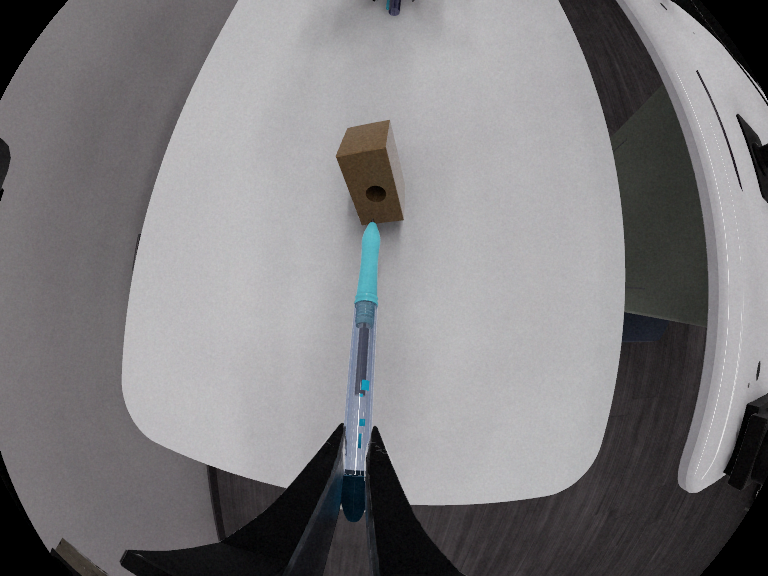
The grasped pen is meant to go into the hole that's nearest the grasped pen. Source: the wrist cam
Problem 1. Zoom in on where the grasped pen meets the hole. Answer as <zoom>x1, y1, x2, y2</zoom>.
<zoom>320, 160, 420, 260</zoom>
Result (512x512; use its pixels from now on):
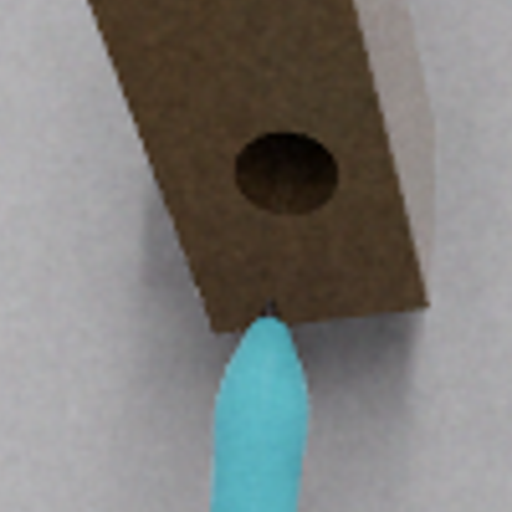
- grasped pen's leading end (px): (271, 299)
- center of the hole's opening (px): (286, 174)
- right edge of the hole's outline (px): (338, 182)
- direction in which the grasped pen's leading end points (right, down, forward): [0.03, -0.83, 0.55]
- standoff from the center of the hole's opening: 9.5 mm
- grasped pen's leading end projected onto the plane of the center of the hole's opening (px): (279, 243)
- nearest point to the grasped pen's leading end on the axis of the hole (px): (278, 229)
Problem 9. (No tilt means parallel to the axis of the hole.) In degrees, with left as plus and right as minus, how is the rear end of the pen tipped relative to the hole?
-2.3°
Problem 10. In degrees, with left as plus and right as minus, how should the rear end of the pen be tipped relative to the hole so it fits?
+2.3°
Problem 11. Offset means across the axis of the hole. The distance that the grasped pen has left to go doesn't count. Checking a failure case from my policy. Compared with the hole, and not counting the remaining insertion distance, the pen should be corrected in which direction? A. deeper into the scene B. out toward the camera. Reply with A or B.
B
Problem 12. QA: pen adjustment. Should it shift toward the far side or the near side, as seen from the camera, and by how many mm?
Near side, 9.7 mm
